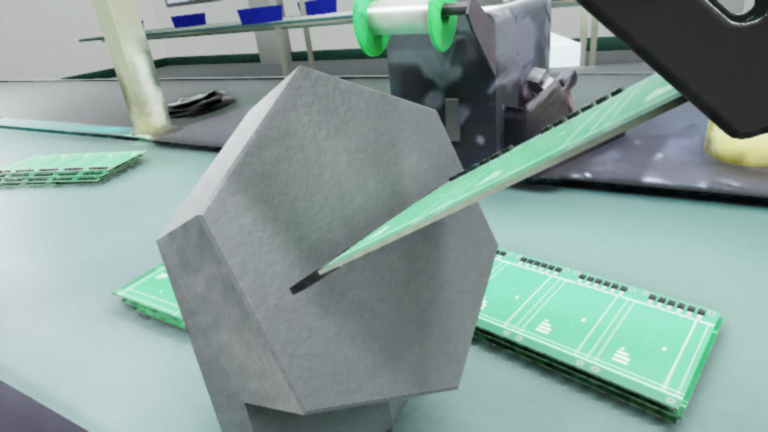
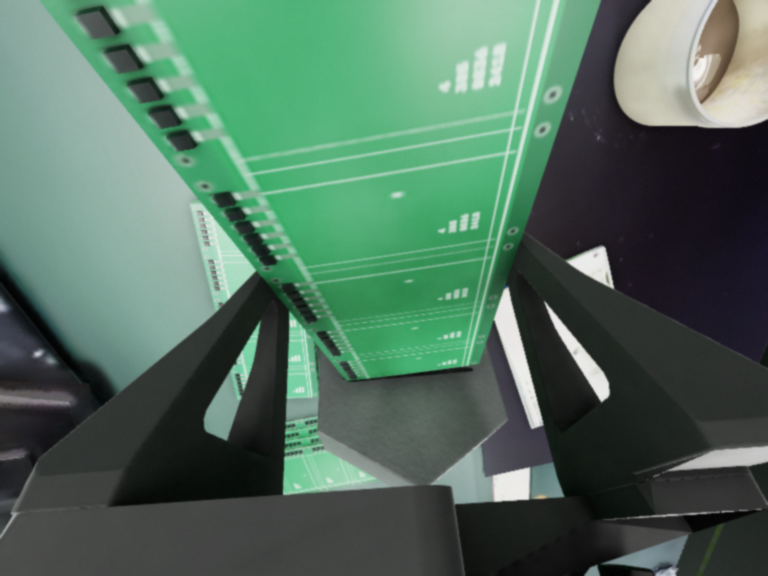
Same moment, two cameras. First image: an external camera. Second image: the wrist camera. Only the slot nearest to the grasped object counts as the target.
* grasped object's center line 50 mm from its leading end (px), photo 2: (405, 339)
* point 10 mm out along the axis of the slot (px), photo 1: (401, 228)
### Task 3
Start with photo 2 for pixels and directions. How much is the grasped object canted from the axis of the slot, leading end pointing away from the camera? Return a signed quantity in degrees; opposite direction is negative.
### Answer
9
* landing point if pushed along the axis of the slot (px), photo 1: (377, 224)
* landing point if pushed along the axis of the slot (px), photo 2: (410, 378)
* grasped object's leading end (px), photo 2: (411, 371)
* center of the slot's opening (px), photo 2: (408, 372)
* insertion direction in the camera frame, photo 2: [-0.04, 0.61, 0.79]
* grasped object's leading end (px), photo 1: (394, 219)
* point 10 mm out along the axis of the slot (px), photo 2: (409, 365)
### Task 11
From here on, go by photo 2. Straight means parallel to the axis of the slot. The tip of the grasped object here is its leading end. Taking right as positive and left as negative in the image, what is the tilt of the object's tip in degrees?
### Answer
8°
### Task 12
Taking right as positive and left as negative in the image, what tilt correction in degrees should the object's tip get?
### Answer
-8°
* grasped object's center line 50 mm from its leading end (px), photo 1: (524, 153)
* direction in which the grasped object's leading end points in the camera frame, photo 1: [-0.68, 0.36, 0.64]
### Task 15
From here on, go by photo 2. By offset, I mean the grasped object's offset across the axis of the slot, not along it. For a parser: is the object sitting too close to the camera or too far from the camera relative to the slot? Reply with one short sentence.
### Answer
It is too close to the camera.
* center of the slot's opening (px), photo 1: (383, 233)
